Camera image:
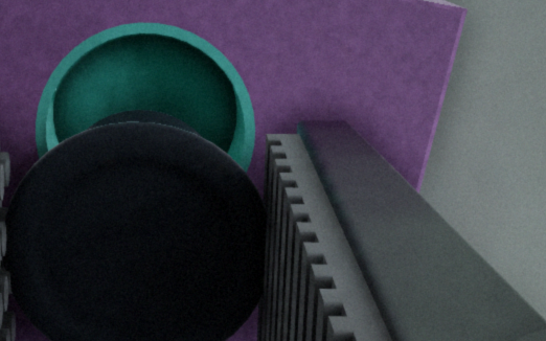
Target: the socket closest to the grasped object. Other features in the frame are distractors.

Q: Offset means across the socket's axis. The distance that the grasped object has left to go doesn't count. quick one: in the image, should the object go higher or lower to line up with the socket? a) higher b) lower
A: a
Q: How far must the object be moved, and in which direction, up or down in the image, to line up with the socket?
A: 4.7 mm up
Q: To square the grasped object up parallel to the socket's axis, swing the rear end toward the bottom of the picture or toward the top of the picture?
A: Up
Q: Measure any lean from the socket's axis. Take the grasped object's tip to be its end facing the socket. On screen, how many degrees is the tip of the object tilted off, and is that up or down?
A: 9.1°, up
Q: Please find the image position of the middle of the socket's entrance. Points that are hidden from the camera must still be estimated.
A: [145, 133]
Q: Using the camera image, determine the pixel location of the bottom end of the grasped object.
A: [141, 182]
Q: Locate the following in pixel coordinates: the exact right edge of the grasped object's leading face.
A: [219, 182]
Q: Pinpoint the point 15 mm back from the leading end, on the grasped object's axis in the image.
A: [137, 247]
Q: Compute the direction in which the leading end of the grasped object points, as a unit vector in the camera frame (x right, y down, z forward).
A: [0.00, -0.45, 0.89]
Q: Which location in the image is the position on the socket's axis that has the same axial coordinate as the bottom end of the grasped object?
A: [145, 137]
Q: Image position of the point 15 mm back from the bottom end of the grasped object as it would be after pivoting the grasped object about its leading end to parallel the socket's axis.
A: [141, 223]
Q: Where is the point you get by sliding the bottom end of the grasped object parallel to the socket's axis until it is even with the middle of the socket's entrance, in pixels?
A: [141, 177]
